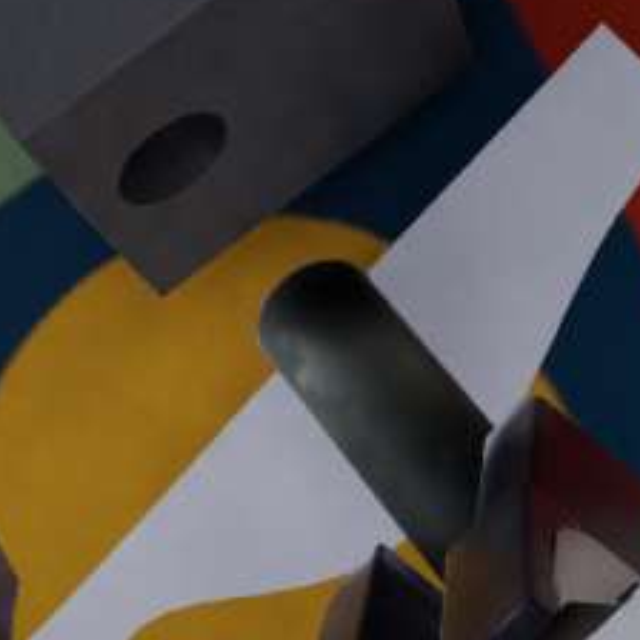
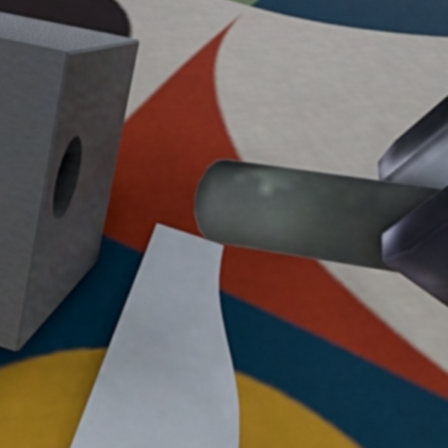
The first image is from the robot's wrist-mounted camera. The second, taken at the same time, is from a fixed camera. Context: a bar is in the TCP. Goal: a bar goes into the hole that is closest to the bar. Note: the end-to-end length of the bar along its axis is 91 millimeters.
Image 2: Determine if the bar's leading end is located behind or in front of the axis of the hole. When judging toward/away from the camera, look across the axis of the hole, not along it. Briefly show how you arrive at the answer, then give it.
Image 2: leading end at (195, 197), hole at (67, 178)
Image 1: leading end at (292, 286), hole at (173, 159)
Let g be the gap along the axis, d the offset away from image 2's camera, and s the offset downward in image 2
s ≈ -2.4 mm
In image 2 it looks 24.5 mm out along the axis: 0.97 g + 0.25 d = 24.5
In image 1 it looks 2.1 mm across the axis (right is positive): 0.96 d - 0.27 s = 2.1
Solving: g = 24.9 mm, d = 1.5 mm
=> behind
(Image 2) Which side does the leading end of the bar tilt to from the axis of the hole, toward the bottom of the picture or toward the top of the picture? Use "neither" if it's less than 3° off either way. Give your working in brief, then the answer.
Leading end at (195, 197)
30 mm back along its center line: (360, 222)
If it were straight, that would be at (357, 237)
The difference has a component of 15.6 px toward the top of the picture
At about 5.52 px/mm, that's 15.6 / 5.52 = 2.8 mm
Its tail end leans asin(2.8 / 30) = 5° that way, so its leading end points toward the bottom of the picture
=> down
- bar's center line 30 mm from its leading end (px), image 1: (441, 471)
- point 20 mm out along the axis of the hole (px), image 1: (259, 272)
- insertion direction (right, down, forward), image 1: [-0.55, -0.72, 0.43]
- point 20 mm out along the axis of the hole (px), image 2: (166, 203)
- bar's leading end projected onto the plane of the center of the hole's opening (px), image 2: (72, 166)
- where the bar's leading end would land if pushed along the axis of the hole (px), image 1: (181, 143)
